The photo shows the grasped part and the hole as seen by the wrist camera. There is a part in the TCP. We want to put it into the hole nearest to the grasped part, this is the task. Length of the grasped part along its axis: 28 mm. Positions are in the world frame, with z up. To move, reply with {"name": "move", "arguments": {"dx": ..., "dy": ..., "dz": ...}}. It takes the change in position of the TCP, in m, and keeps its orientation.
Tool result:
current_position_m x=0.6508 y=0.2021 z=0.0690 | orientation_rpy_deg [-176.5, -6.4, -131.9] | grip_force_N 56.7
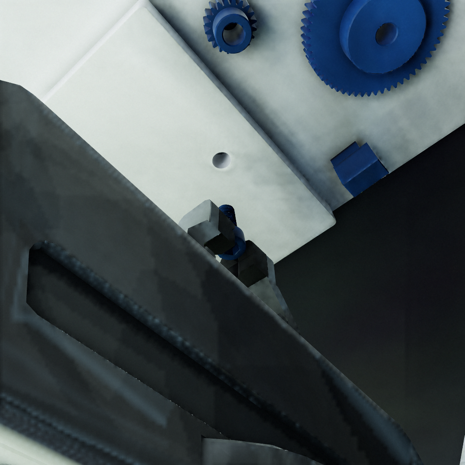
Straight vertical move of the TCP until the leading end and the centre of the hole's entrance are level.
{"name": "move", "arguments": {"dx": 0.0000, "dy": 0.0000, "dz": -0.0300}}
